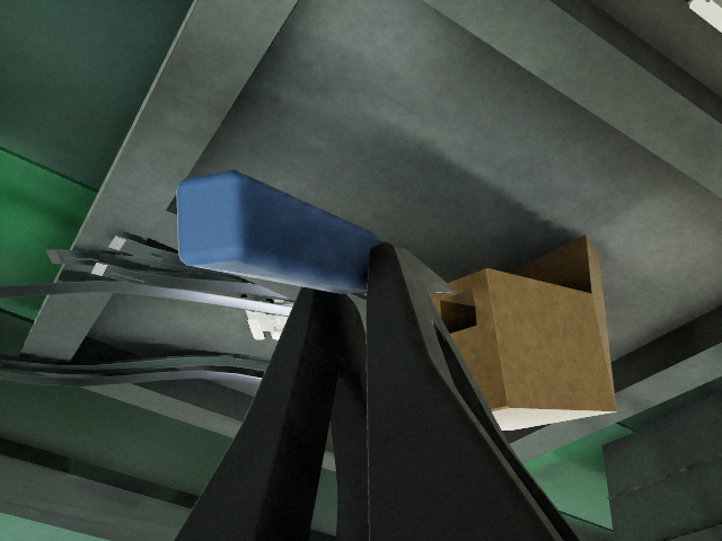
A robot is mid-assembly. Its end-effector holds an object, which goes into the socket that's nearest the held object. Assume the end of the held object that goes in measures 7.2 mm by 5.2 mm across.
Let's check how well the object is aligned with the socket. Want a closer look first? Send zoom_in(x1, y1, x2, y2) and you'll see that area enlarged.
zoom_in(280, 220, 490, 430)
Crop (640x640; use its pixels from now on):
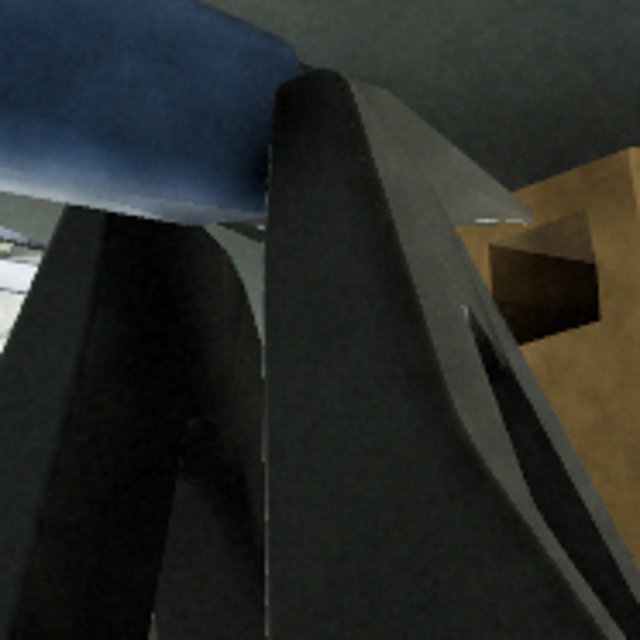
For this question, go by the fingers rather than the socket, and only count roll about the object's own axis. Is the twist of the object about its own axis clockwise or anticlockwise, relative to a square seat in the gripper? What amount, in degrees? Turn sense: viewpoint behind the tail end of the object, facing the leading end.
clockwise, 16°
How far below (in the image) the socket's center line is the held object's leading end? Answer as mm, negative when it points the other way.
-4.8
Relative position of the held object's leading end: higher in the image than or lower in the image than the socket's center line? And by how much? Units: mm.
higher, 4.8 mm
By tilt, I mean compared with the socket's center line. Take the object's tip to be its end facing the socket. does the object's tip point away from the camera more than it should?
yes
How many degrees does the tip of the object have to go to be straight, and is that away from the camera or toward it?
28°, toward the camera
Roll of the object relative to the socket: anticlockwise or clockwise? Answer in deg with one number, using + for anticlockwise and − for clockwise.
-8
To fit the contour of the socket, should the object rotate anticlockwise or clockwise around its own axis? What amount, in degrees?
anticlockwise, 8°
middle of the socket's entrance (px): [543, 281]
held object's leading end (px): [513, 218]
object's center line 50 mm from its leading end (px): [327, 160]
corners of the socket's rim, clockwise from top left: [484, 245], [588, 208], [604, 319], [499, 352]
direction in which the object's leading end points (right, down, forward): [0.35, 0.10, 0.93]
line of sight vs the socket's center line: 41°
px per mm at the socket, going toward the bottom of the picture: 11.6
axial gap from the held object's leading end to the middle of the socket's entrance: 5.9 mm
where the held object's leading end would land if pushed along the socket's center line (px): [558, 227]
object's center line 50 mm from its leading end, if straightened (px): [32, 124]
